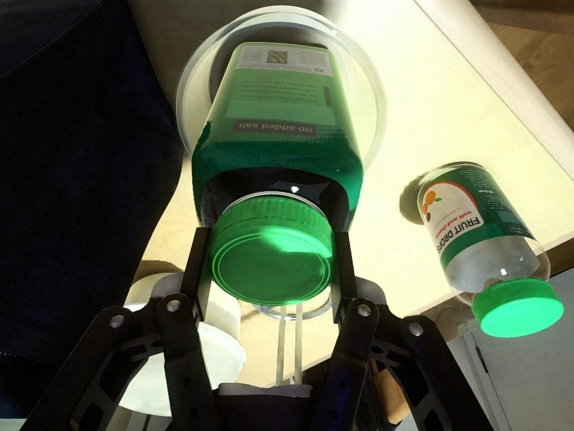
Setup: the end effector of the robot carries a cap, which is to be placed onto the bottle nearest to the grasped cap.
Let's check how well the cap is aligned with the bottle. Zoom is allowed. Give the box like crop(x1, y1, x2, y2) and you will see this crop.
crop(190, 150, 390, 350)
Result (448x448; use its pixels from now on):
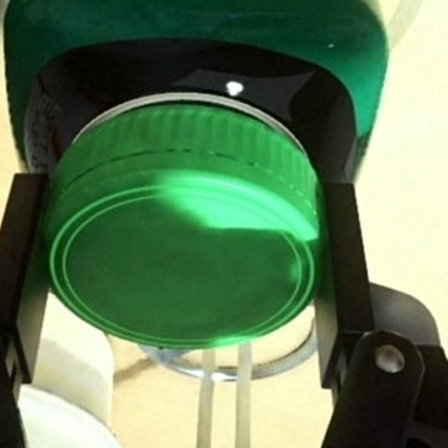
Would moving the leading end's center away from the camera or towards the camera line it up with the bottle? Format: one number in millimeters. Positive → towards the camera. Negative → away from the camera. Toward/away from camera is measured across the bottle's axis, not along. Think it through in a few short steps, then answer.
Leading end at [186, 206], bottle at [187, 197]
Gap along the axis ≈ 1.6 mm
Pushed straight on, it lands at [187, 201]
Its miss has a component of 3.2 px away from the camera
Scale that way ≈ 3.09 px/mm
Offset = 3.2 / 3.09 = 1.0 mm
So: 1.0
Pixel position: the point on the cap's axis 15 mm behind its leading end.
[183, 261]
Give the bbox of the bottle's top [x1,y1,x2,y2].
[60, 100, 314, 276]
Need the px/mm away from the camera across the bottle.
3.1
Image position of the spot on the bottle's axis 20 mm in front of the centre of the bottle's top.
[182, 271]
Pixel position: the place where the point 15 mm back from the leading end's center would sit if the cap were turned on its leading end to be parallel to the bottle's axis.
[183, 261]
